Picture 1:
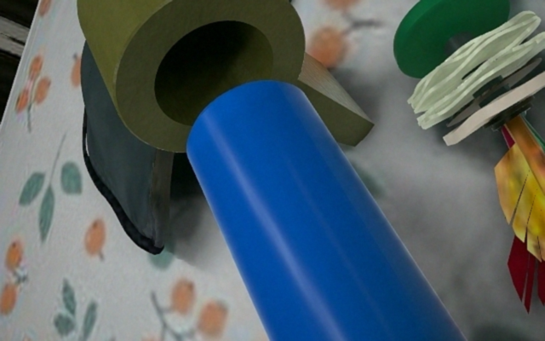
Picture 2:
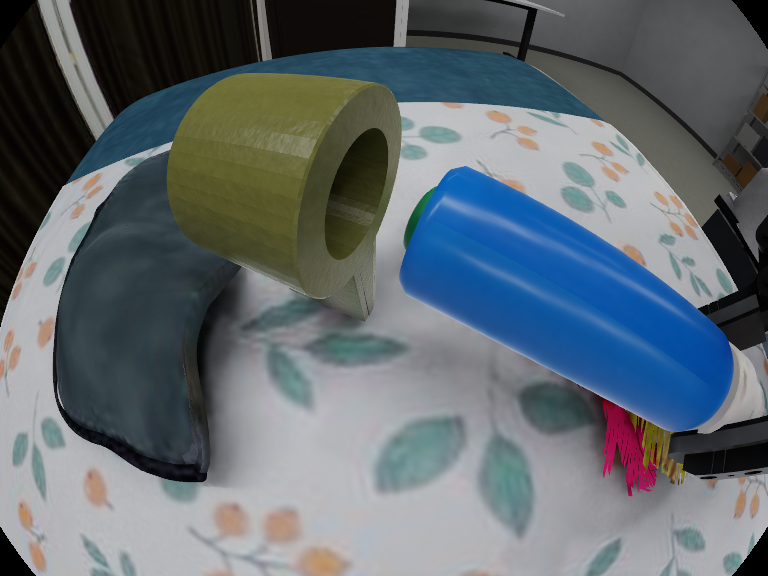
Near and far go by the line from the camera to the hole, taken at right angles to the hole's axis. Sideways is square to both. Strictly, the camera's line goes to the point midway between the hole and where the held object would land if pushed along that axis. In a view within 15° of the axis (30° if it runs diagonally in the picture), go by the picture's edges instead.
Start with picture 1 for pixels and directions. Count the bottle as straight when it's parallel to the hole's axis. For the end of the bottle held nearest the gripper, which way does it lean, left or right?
left

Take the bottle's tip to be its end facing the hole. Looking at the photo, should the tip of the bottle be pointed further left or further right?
It should be pointed further left.

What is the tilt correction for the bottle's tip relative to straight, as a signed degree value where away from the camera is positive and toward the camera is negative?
+5.1°

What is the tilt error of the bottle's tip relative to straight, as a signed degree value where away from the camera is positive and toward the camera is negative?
-5.1°

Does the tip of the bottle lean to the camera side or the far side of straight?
It leans to the camera side, by 5.1°.

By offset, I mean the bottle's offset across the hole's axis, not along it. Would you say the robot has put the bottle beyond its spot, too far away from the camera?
Yes

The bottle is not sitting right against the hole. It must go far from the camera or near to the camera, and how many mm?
Near to the camera, by 2.4 mm.

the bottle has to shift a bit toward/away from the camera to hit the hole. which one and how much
toward, 2.4 mm
